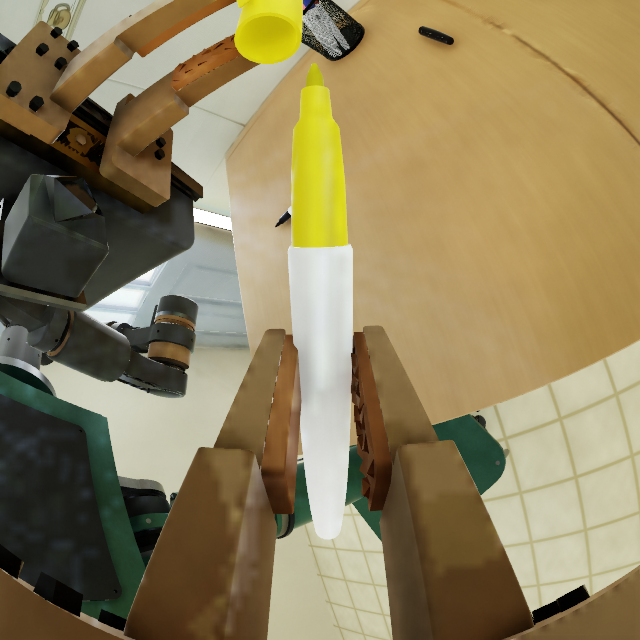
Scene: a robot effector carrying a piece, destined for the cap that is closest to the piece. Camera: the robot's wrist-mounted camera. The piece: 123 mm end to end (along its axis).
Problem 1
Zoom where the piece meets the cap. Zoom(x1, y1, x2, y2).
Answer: zoom(210, 0, 430, 220)
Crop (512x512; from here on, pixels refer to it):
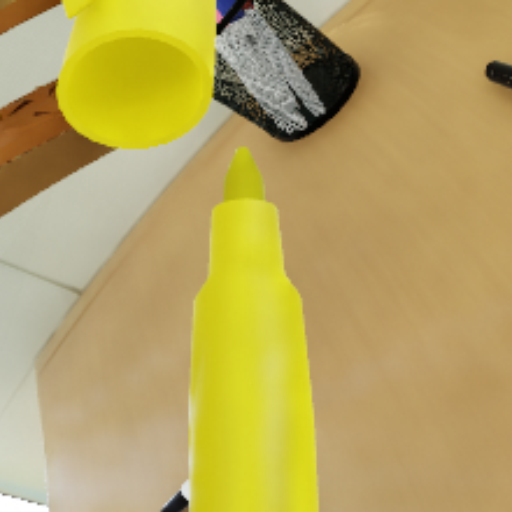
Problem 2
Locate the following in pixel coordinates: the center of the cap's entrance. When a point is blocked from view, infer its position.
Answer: (134, 91)
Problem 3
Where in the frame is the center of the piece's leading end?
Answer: (242, 149)
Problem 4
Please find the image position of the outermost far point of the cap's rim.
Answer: (135, 142)
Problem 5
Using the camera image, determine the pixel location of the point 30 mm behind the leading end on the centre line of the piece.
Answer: (253, 494)
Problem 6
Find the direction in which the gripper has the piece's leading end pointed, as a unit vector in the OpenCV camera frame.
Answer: [-0.03, -0.94, -0.33]
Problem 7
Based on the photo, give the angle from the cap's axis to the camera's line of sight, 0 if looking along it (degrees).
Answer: 29°
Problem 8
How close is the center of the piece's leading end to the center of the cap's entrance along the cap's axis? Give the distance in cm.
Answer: 0.65 cm
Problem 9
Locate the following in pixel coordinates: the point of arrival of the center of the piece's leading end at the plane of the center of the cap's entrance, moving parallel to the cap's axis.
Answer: (240, 112)
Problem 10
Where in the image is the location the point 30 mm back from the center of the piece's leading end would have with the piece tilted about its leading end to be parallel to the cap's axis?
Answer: (255, 430)
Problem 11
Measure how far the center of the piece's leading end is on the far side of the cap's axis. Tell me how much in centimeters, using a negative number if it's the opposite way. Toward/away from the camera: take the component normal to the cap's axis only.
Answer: 0.22
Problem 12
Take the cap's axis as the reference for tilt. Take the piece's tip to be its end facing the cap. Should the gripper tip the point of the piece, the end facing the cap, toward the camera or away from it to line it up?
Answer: Away from it
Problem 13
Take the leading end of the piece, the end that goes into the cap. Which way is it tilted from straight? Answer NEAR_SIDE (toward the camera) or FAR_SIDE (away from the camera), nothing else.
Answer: NEAR_SIDE
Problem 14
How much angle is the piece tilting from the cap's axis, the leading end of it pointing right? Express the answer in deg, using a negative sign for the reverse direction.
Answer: -3
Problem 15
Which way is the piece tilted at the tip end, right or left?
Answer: Left
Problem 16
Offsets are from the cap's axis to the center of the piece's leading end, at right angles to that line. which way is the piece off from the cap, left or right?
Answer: right
